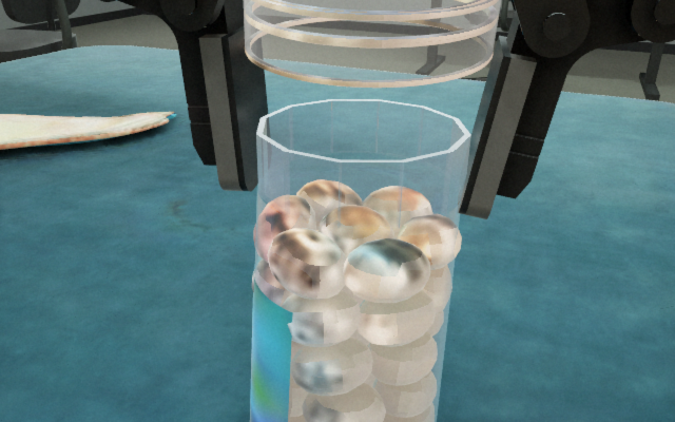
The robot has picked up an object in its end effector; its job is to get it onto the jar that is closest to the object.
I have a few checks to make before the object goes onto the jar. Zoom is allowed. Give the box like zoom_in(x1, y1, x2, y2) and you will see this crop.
zoom_in(160, 0, 570, 410)
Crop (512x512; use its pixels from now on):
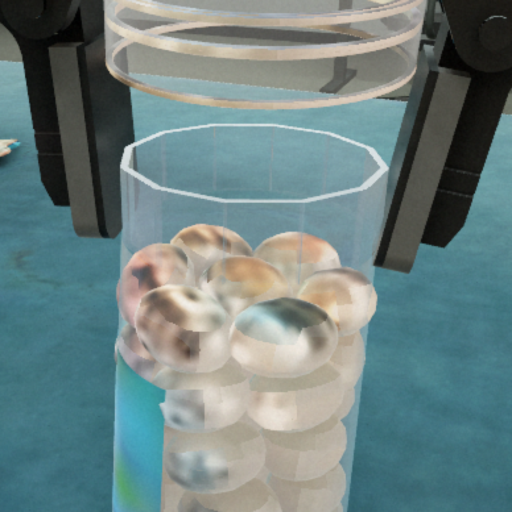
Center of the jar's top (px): (252, 157)
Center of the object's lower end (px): (259, 60)
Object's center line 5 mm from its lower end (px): (260, 31)
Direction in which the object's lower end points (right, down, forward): [-0.01, 0.86, 0.51]
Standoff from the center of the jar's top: 16.7 mm
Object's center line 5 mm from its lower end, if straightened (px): (260, 31)
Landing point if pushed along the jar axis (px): (256, 149)
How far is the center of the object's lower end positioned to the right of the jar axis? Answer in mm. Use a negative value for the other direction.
+0.6
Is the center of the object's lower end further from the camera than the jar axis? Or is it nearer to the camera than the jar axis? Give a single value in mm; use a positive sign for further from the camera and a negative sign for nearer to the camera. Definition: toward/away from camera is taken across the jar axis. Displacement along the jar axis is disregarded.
+4.9
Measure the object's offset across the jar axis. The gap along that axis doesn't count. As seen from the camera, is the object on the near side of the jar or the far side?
far
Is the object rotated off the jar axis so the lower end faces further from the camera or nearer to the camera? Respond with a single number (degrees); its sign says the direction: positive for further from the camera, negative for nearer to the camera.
+5.5
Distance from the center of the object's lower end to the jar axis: 4.9 mm
